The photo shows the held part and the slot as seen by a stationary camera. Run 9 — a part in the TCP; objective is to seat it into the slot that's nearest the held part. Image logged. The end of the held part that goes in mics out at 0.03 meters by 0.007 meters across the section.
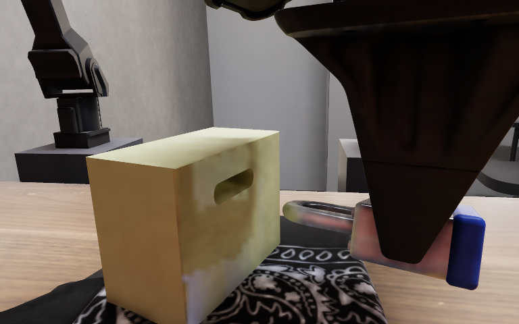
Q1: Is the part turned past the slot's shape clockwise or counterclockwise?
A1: clockwise

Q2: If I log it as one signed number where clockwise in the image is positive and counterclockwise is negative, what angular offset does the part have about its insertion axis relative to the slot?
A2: 14°

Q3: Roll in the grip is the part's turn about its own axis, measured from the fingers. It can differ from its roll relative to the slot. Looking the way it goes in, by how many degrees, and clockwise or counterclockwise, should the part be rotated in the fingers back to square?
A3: It should be rotated 12° counterclockwise back to square.

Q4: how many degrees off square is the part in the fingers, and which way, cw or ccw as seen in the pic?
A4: 12° cw

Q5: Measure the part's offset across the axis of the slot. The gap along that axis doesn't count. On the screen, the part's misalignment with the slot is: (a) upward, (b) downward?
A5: (b) downward

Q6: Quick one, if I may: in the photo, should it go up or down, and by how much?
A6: Up, 6 mm

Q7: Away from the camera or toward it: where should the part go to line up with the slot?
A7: Toward it

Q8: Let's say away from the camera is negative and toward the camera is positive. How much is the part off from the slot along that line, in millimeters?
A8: -13 mm
